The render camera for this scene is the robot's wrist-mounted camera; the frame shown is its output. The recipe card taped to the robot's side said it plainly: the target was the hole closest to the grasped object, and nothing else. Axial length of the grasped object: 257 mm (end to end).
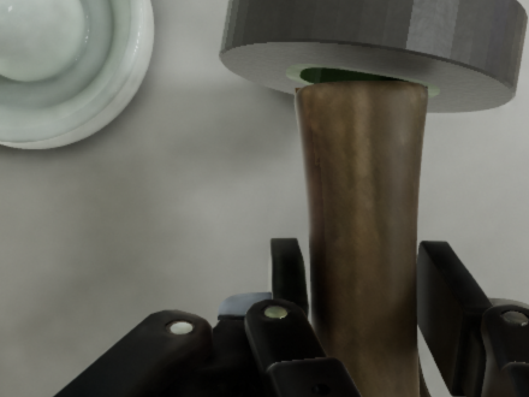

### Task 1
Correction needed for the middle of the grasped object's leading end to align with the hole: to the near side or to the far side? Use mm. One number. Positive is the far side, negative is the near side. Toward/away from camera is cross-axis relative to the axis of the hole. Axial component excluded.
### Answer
+21

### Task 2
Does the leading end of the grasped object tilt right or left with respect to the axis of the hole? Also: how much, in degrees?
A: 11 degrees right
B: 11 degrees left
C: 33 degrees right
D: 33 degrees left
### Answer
B

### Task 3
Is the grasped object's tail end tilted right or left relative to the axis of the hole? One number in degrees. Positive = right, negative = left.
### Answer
+11
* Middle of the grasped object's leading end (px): x=359, y=88
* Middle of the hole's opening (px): x=360, y=83
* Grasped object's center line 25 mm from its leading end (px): x=361, y=185
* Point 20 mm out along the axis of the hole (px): x=348, y=150
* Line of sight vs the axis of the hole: 78 degrees
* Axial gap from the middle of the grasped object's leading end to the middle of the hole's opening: 6 mm
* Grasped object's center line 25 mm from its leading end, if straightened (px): x=343, y=183
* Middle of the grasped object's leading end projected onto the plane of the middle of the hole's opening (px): x=363, y=66
